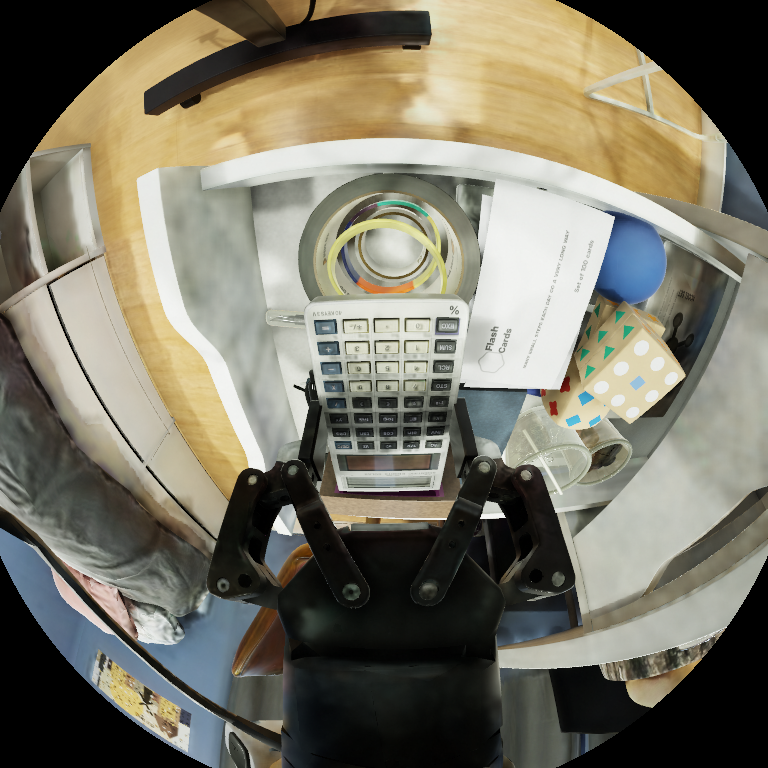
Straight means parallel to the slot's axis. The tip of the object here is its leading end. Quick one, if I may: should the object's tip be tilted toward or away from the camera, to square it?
Away

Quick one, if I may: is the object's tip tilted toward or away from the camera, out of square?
Toward

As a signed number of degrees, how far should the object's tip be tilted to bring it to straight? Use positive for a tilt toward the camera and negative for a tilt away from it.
-1.8°

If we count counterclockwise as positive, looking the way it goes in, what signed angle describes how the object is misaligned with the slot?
2.9°

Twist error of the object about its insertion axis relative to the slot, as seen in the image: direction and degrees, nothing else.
counterclockwise 2.9°

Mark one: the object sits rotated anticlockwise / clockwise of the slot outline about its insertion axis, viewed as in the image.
anticlockwise
